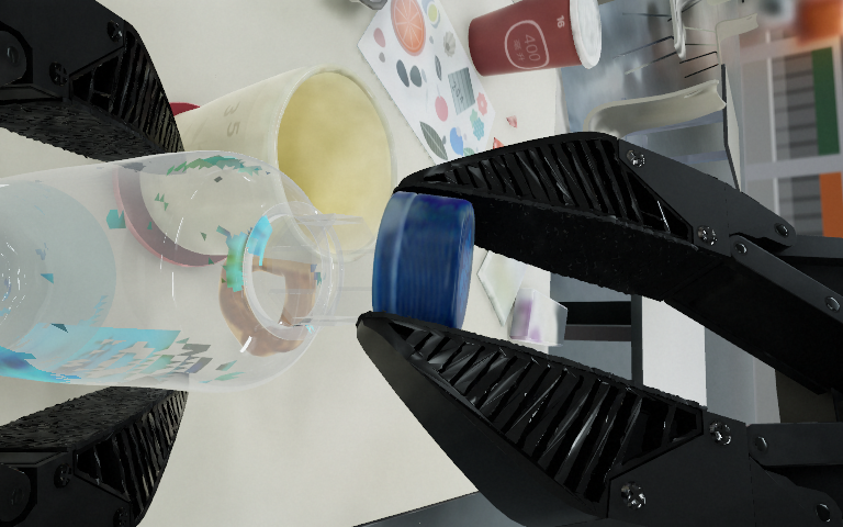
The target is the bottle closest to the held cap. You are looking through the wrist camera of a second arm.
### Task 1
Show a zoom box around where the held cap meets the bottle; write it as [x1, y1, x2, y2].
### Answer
[300, 140, 530, 370]
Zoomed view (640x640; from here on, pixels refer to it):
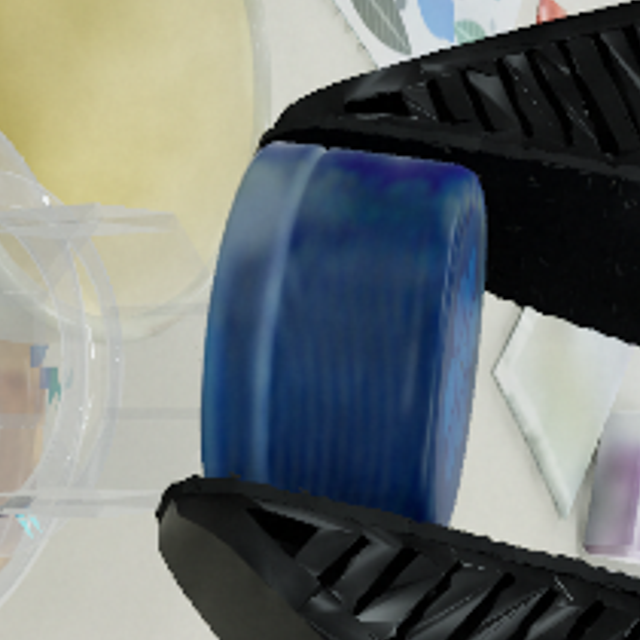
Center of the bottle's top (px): (137, 360)
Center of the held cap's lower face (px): (253, 340)
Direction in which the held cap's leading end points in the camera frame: [-0.98, -0.11, 0.18]
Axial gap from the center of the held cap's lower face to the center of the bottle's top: 8 mm
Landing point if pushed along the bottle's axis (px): (175, 342)
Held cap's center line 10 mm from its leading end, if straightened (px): (362, 337)

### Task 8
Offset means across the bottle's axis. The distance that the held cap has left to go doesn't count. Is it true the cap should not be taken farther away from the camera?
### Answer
Yes

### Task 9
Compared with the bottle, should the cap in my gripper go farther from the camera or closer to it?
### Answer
It should go closer to the camera.

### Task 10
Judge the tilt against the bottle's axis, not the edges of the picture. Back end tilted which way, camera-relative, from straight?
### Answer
Away from the camera.

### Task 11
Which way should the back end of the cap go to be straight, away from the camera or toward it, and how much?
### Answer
Toward the camera, 22 degrees.

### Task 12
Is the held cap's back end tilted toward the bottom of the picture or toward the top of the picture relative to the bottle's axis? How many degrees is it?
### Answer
8° down
